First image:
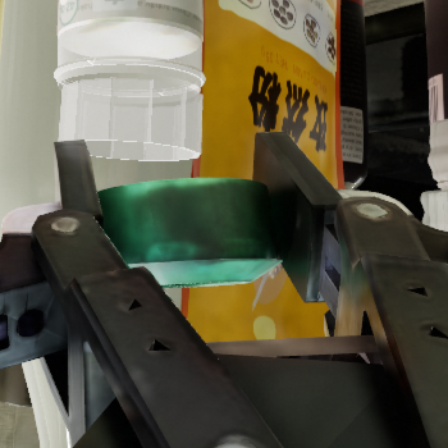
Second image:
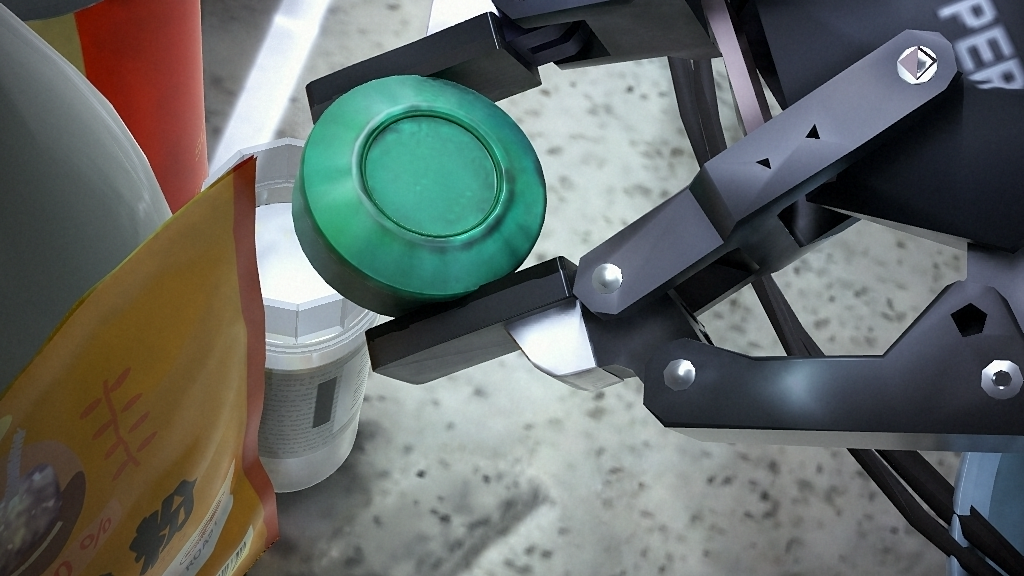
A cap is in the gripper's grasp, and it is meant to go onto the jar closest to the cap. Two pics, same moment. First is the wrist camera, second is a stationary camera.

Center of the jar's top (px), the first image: (128, 151)
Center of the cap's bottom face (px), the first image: (174, 193)
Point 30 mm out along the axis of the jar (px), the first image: (122, 275)
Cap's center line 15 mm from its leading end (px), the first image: (180, 262)
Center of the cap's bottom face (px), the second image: (406, 216)
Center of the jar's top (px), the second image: (292, 220)
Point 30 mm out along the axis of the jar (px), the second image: (297, 134)
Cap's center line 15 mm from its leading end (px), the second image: (424, 180)
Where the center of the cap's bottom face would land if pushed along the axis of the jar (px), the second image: (401, 245)
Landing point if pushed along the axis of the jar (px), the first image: (175, 144)
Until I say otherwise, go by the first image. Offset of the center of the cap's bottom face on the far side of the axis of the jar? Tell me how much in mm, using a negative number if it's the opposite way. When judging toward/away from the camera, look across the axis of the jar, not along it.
-16.9
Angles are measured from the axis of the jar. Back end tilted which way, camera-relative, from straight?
Toward the camera.
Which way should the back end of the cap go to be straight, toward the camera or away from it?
Away from the camera, by 4°.
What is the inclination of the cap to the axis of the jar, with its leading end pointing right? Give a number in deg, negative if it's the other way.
-7
